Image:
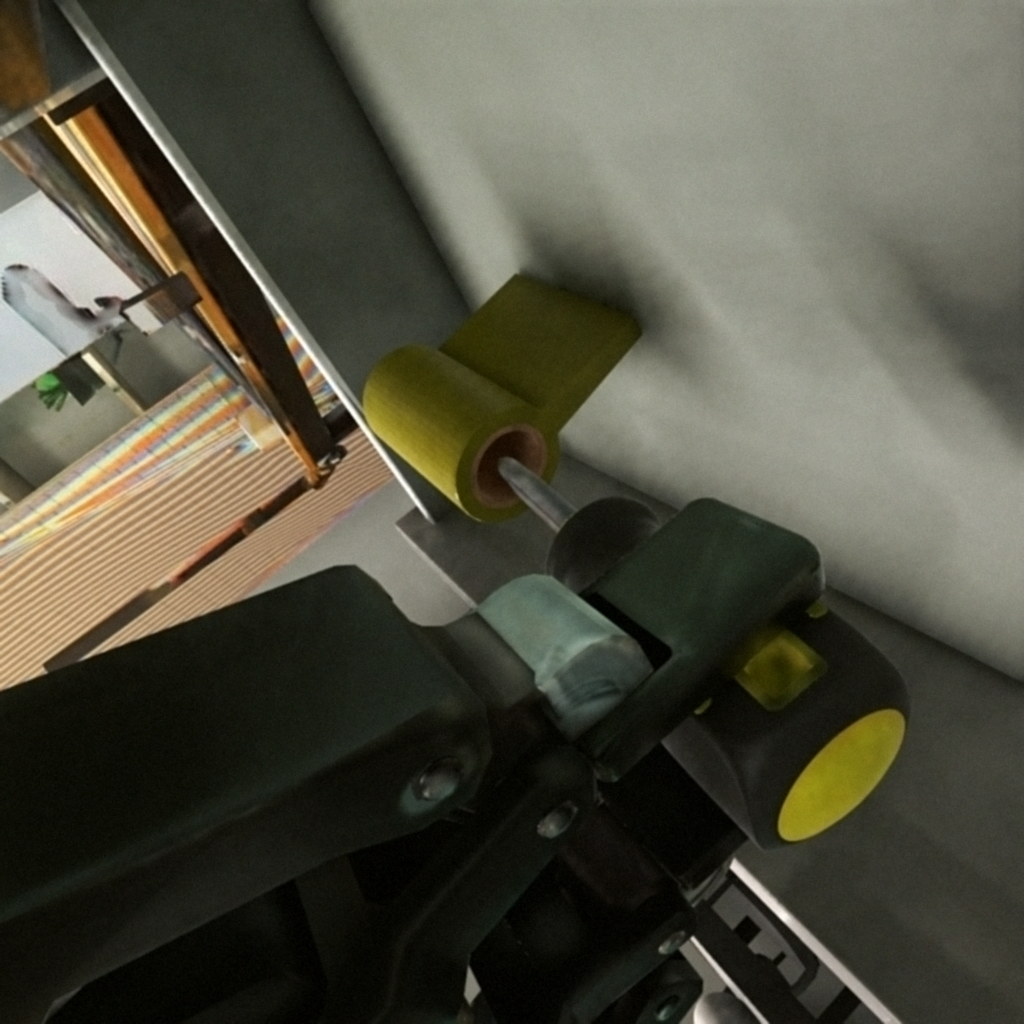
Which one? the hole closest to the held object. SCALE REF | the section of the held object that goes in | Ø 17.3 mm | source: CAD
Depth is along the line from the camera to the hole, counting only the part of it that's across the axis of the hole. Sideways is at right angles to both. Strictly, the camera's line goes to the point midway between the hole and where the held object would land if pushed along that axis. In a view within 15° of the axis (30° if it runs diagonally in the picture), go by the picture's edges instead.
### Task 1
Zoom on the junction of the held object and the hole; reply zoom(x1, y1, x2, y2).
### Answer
zoom(330, 300, 660, 630)
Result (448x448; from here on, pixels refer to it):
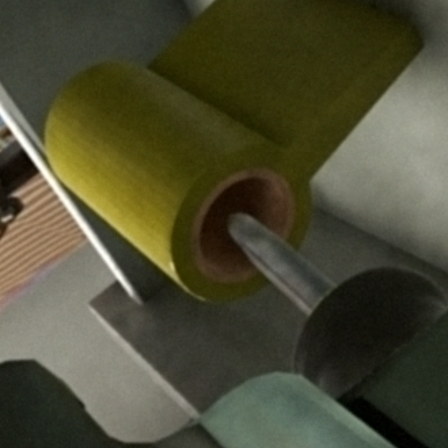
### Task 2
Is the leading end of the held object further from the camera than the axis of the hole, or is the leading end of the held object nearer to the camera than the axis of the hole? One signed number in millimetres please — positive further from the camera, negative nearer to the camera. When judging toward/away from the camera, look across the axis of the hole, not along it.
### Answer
-11.7
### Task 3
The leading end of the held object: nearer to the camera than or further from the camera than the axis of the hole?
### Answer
Nearer
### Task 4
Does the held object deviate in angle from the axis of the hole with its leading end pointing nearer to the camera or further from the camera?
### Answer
Further
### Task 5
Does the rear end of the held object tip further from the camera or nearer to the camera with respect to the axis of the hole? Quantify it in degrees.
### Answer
Nearer, 5°
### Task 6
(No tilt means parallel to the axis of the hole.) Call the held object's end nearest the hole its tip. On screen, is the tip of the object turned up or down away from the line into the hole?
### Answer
up
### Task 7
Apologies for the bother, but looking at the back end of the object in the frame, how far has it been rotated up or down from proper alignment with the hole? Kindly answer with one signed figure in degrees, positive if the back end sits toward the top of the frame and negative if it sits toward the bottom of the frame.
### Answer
-4°
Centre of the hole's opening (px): [244, 226]
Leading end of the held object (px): [230, 217]
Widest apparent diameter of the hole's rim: 105 px
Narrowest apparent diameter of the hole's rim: 76 px
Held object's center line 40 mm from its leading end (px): [355, 334]
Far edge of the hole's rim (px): [274, 248]
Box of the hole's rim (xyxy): [199, 177, 286, 274]
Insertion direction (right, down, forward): [-0.55, -0.44, 0.70]
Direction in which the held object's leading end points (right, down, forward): [-0.45, -0.46, 0.76]
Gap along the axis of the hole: 8.4 mm
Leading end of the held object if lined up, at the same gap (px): [270, 245]
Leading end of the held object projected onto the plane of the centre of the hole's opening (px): [205, 199]
